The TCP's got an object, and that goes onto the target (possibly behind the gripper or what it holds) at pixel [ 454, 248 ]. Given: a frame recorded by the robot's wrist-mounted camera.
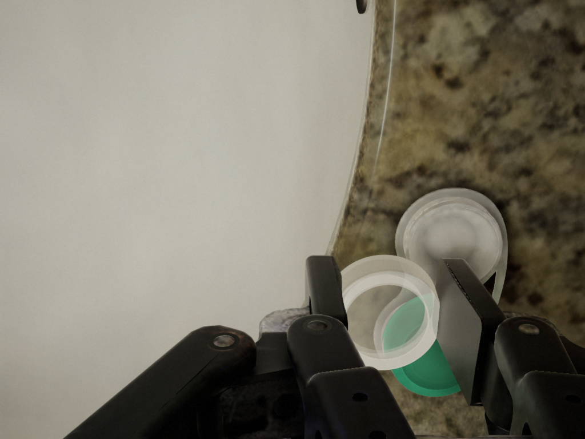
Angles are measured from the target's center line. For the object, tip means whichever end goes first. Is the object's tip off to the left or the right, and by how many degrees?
The left, 5°
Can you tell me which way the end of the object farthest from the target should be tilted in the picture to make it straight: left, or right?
Left
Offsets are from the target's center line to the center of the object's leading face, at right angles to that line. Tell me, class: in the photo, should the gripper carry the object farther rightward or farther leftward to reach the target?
It should carry it farther rightward.
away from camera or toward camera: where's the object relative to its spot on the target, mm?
away from camera, 7.1 mm
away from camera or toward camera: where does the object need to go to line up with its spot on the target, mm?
toward camera, 7.1 mm
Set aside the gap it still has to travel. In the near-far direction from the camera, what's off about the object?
It's too far from the camera.
